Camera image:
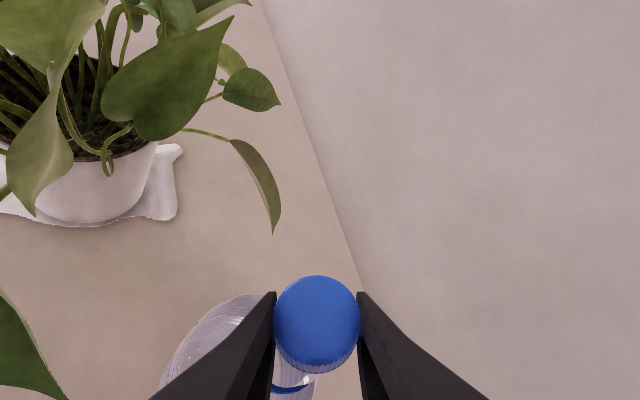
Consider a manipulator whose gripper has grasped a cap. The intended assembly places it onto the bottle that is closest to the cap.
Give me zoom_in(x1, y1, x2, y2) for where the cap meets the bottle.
zoom_in(200, 210, 390, 400)
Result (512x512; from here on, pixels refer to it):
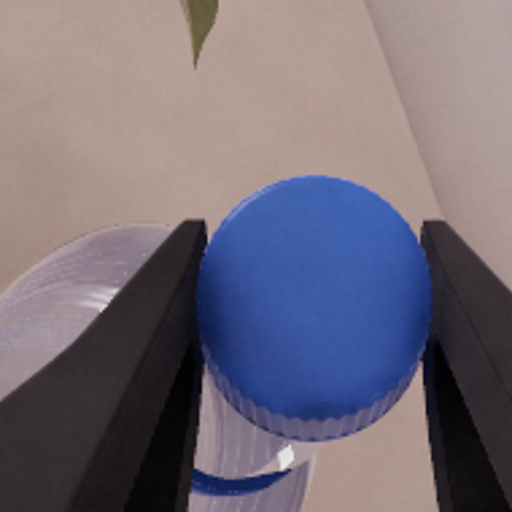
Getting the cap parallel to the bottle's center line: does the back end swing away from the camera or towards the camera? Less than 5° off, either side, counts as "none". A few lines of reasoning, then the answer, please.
Leading end at [312, 313]
10 mm back along its center line: [314, 291]
If it were straight, that would be at [350, 296]
The difference has a component of 27.2 px towards the camera
At about 7.07 px/mm, that's 27.2 / 7.07 = 3.8 mm
Its back end leans asin(3.8 / 10) = 22° that way, so its leading end points away from the camera
So: Away
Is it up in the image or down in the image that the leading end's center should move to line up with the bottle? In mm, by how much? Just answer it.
Down, 3.1 mm
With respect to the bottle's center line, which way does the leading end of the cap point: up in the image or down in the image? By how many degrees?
Down, 12°
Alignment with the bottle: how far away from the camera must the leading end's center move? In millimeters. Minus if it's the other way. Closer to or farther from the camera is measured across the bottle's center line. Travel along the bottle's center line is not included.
-4.1
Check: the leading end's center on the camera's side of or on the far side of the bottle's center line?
Far side
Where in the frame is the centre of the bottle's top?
[267, 360]
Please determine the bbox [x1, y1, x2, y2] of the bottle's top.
[177, 263, 350, 471]
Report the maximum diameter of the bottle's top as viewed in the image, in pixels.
208 px
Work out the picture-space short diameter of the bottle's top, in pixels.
172 px
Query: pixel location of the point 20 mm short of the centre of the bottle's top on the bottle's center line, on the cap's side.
[339, 331]
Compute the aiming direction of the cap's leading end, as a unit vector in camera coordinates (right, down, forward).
[-0.03, 0.60, 0.80]
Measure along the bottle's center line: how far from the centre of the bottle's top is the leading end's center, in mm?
8.6 mm
